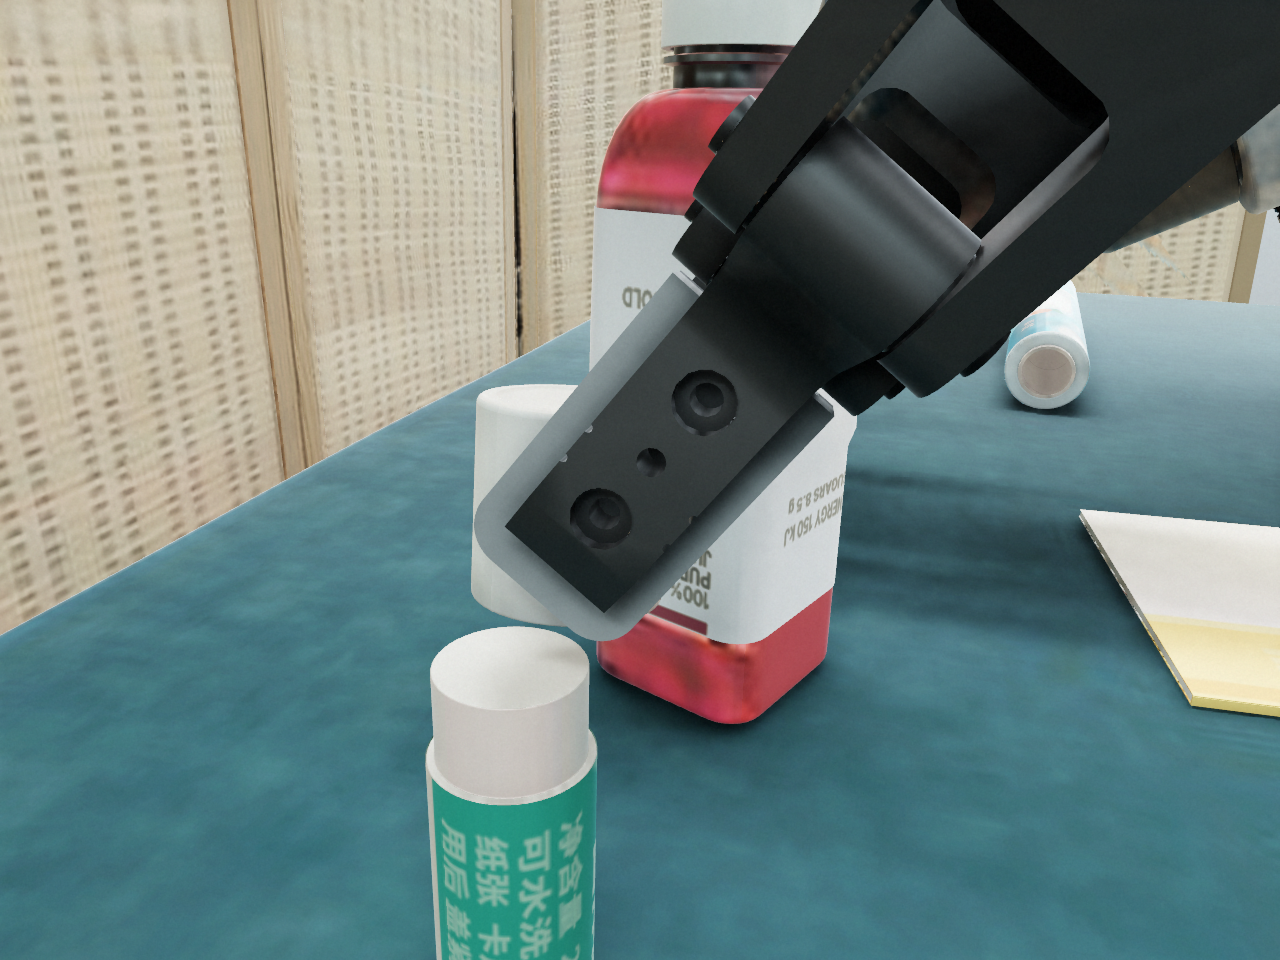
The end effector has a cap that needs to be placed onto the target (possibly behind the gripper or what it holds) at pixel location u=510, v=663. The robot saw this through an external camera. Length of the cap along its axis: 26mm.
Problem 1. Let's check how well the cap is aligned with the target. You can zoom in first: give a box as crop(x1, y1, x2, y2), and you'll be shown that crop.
crop(370, 500, 800, 930)
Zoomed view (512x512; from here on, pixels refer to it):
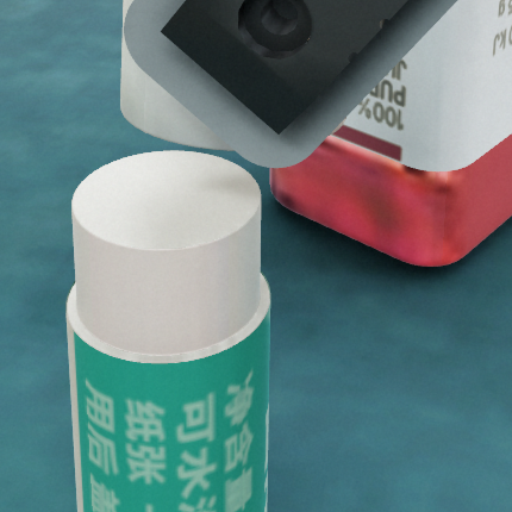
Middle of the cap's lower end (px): [234, 108]
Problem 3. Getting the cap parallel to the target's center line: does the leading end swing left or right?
Right
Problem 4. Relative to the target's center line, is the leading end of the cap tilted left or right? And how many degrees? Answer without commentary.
3 degrees left
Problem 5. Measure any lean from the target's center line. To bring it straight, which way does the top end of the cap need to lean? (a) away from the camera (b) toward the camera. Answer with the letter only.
b
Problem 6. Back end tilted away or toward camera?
away
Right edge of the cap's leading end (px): [345, 111]
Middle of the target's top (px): [167, 195]
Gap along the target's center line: 12.4 mm
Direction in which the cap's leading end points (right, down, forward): [-0.07, 0.97, 0.23]
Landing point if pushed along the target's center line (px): [234, 204]
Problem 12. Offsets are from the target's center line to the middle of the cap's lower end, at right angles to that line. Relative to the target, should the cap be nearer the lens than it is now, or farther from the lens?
Farther
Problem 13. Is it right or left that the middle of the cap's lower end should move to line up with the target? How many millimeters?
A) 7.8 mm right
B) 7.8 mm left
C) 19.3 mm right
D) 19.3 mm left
B
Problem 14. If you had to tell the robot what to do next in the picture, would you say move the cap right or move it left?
I'd say move it left.
